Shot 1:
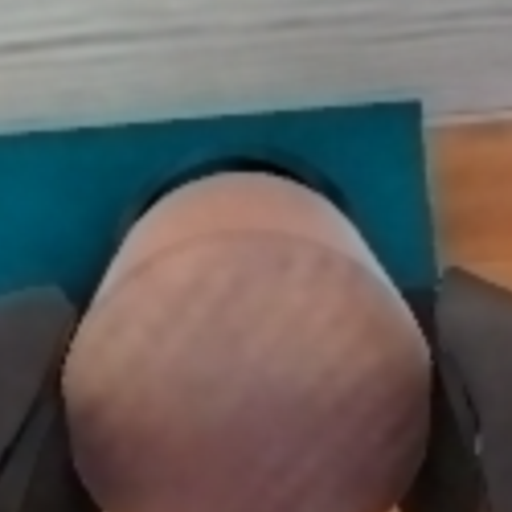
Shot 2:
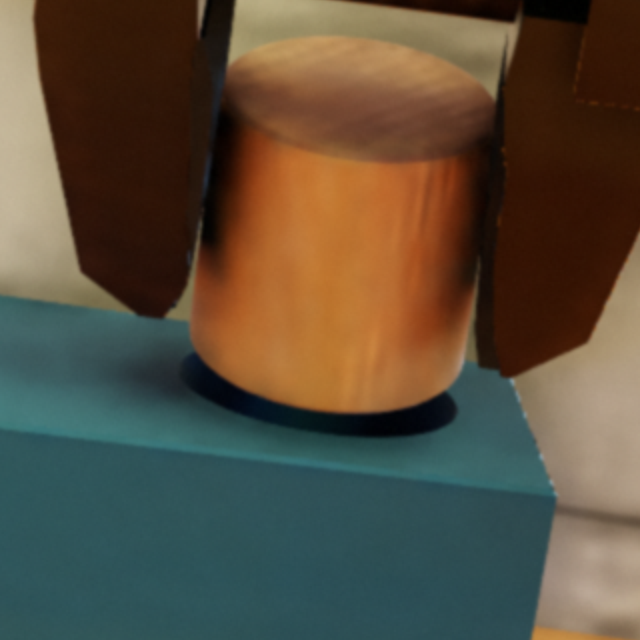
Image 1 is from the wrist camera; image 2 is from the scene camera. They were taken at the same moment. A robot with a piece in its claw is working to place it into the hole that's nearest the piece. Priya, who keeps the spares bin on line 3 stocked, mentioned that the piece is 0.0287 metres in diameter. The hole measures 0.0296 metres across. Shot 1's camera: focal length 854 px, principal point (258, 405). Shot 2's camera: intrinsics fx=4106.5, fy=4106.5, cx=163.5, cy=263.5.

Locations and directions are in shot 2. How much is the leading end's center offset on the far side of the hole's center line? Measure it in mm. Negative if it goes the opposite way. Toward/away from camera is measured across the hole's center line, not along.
-2.9

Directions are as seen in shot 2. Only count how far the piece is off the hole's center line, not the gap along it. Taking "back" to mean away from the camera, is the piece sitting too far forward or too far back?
too far forward

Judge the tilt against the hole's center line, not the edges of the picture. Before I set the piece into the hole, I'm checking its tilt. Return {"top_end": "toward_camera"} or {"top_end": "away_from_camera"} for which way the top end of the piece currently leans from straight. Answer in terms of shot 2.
{"top_end": "toward_camera"}

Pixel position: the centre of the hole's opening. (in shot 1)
(240, 278)

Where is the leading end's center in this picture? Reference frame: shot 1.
(243, 308)

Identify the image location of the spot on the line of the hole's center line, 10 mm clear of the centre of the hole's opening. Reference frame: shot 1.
(243, 283)

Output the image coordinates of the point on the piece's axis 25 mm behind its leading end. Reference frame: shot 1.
(248, 398)

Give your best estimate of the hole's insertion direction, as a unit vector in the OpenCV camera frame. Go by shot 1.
[-0.05, -0.19, 0.98]

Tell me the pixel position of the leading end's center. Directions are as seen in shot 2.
(325, 346)

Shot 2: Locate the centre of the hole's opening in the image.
(317, 388)

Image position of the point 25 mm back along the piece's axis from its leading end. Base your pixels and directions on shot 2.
(355, 131)

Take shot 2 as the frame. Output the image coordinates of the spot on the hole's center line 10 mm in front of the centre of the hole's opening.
(332, 298)

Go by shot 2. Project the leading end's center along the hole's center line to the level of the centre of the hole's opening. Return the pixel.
(317, 397)

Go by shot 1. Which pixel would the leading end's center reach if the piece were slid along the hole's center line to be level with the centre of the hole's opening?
(242, 304)

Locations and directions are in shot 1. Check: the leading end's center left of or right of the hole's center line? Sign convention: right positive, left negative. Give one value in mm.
+0.2

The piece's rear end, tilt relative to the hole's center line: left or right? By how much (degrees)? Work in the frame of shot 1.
Left, 1°
